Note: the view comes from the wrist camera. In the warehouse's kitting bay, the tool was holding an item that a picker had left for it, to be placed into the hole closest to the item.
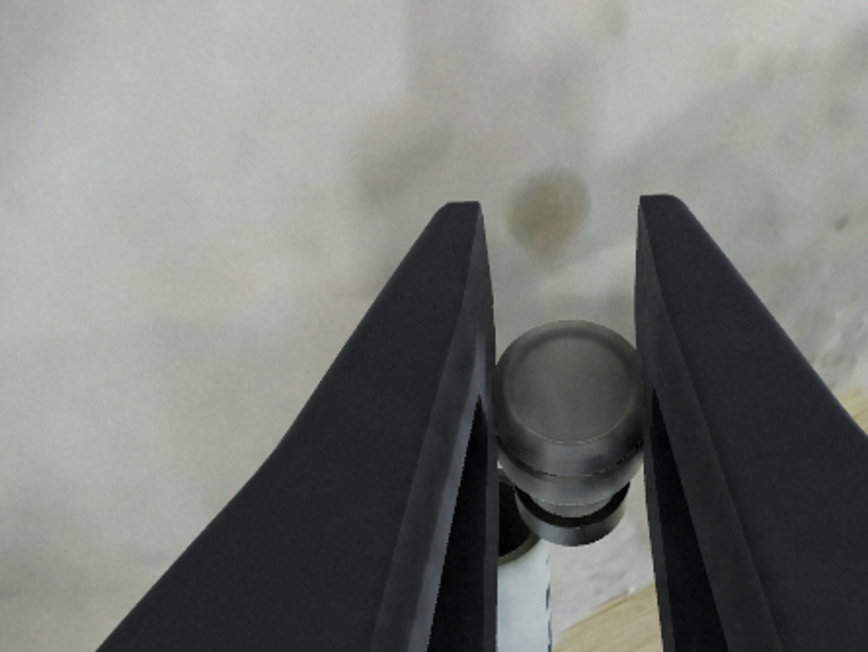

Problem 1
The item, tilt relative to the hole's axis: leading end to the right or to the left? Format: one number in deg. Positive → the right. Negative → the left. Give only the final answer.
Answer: +2

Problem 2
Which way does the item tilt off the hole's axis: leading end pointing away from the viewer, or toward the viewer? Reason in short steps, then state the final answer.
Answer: Leading end at (572,494)
20 mm back along its center line: (570,409)
If it were straight, that would be at (573,341)
The difference has a component of 55.1 px toward the viewer
At about 7.5 px/mm, that's 55.1 / 7.5 = 7.3 mm
Its back end leans asin(7.3 / 20) = 21° that way, so its leading end points away from the viewer
Answer: away
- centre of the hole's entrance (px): (479,514)
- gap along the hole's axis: 2.8 mm
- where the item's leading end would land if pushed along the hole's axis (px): (572,512)
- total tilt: 22°
